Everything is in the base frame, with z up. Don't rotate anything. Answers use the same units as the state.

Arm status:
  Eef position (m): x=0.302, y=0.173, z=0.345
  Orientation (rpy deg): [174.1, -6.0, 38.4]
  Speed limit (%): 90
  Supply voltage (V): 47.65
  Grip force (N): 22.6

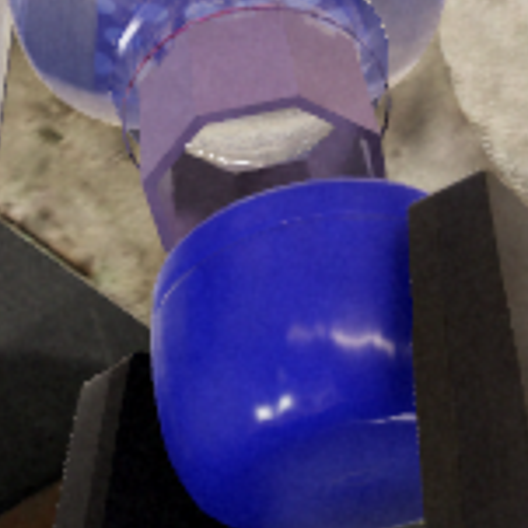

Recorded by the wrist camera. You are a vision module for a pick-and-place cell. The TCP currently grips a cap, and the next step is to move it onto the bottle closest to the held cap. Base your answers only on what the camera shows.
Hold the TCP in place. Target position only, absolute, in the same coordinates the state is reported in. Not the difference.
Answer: x=0.302, y=0.173, z=0.345

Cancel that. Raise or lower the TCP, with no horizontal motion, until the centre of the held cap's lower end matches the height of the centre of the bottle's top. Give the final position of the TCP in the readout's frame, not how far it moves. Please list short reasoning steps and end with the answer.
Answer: Now at x=0.302, y=0.173, z=0.345
Move by x=0.000, y=0.000, z=-0.012
x: 0.302 + 0.000 = 0.302
y: 0.173 + 0.000 = 0.173
z: 0.345 - 0.012 = 0.333
Final answer: x=0.302, y=0.173, z=0.333
